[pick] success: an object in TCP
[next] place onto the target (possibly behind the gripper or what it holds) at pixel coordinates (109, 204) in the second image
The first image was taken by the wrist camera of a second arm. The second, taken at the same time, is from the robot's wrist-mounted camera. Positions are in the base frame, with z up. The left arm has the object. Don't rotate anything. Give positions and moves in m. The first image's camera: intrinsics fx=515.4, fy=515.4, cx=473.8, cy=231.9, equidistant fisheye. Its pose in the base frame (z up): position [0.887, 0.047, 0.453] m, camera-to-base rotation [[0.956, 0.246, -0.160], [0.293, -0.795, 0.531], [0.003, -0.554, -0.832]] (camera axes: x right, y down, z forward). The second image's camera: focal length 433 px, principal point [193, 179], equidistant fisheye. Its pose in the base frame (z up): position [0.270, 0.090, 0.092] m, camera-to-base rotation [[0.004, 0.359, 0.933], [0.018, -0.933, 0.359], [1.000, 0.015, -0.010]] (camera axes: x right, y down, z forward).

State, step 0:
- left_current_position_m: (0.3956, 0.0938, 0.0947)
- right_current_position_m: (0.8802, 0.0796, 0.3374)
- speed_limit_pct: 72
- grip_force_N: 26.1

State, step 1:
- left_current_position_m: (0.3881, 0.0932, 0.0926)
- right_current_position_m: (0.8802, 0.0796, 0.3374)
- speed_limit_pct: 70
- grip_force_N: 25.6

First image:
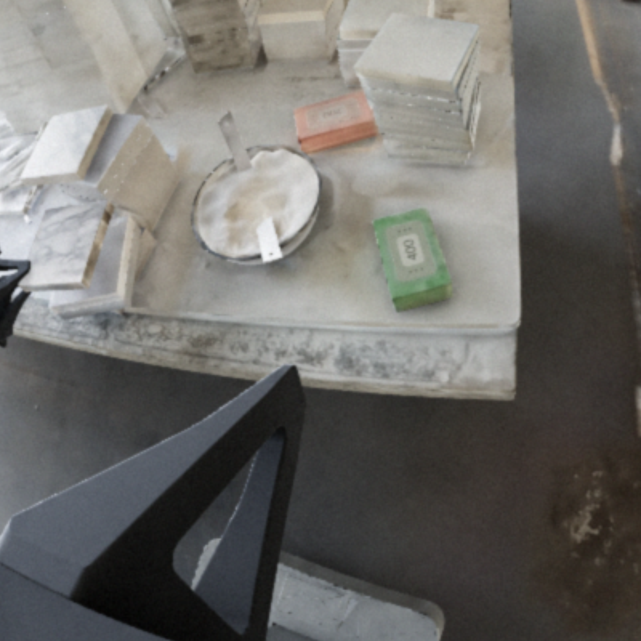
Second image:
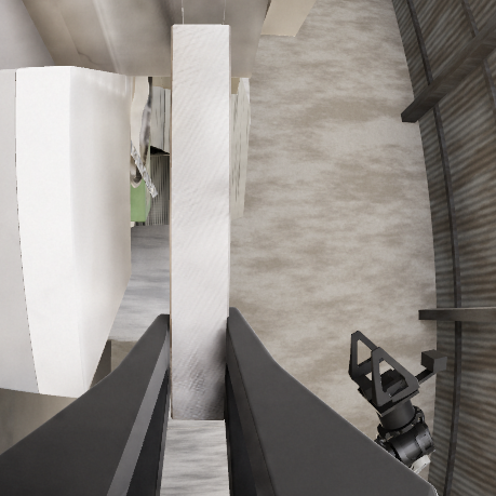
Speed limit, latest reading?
70%

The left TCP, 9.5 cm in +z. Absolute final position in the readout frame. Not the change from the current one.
(0.3881, 0.0932, 0.1876)

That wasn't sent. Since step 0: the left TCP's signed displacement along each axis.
(-0.0075, -0.0006, -0.0021)
